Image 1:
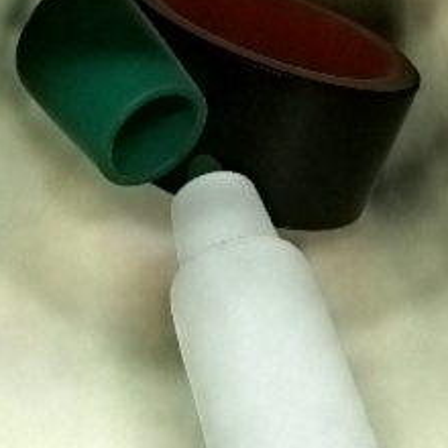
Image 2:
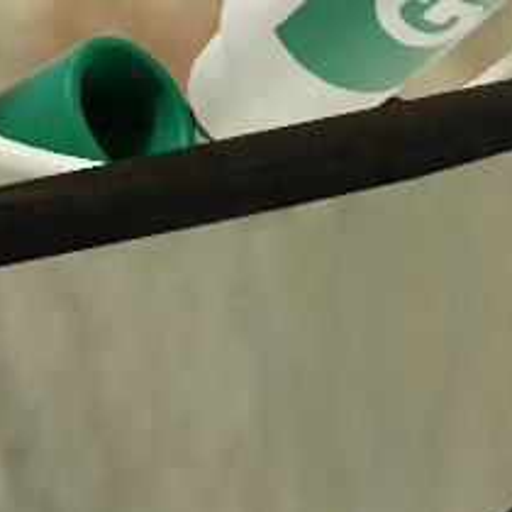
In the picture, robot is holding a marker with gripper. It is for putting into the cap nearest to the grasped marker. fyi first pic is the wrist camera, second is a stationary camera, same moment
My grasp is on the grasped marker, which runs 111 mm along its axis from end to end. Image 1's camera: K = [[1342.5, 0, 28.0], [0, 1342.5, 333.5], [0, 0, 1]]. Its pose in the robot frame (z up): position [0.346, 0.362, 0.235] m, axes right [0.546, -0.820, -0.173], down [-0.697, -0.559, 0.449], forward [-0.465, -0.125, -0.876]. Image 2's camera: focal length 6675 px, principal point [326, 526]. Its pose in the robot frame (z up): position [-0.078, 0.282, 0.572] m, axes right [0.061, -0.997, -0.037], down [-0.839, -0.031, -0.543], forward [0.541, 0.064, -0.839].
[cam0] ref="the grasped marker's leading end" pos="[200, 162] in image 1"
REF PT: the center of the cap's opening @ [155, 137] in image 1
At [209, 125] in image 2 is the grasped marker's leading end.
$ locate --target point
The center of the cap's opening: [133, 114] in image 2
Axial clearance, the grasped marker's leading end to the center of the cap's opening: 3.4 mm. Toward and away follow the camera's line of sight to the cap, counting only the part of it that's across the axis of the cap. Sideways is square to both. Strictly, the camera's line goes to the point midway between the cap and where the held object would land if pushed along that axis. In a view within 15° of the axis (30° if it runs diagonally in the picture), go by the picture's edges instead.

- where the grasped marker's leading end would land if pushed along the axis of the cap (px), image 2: [186, 141]
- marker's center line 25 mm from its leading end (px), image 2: [322, 26]
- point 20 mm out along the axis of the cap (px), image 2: [272, 23]
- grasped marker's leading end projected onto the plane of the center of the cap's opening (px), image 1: [187, 145]
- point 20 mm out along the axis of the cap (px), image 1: [235, 241]
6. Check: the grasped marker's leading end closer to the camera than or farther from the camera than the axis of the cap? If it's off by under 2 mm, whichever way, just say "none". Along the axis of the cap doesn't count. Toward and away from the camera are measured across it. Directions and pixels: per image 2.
farther
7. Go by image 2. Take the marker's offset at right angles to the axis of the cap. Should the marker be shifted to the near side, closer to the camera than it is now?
Yes
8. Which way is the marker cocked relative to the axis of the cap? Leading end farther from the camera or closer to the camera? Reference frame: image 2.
farther
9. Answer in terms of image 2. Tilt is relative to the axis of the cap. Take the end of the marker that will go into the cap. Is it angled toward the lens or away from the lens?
Away from the lens
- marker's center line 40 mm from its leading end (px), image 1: [277, 409]
